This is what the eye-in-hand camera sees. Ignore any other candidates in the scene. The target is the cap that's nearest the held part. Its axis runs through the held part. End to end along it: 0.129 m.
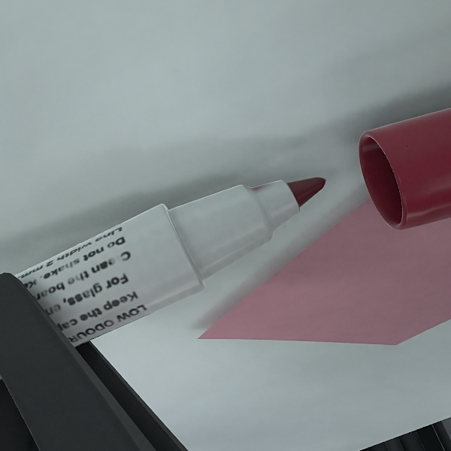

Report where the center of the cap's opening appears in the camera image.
(379, 181)
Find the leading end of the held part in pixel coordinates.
(326, 179)
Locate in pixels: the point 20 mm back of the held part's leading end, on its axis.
(211, 232)
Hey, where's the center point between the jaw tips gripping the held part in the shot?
(6, 305)
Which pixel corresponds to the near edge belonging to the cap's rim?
(394, 177)
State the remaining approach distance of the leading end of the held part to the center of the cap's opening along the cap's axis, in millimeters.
6.1 mm
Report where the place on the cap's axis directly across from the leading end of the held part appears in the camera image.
(336, 192)
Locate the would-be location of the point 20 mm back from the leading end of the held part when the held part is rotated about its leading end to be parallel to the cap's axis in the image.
(203, 212)
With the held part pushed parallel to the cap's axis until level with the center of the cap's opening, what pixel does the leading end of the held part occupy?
(367, 167)
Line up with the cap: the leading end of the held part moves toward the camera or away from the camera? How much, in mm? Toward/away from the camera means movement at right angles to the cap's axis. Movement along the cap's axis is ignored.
3.4 mm toward
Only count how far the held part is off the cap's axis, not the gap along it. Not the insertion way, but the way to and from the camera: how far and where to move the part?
3.4 mm closer to the camera
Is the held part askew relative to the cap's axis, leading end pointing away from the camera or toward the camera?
Away
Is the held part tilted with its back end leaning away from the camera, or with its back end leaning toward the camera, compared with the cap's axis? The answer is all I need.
Toward
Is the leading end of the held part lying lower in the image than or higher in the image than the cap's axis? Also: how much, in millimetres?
2.4 mm higher
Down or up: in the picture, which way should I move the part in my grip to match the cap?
down
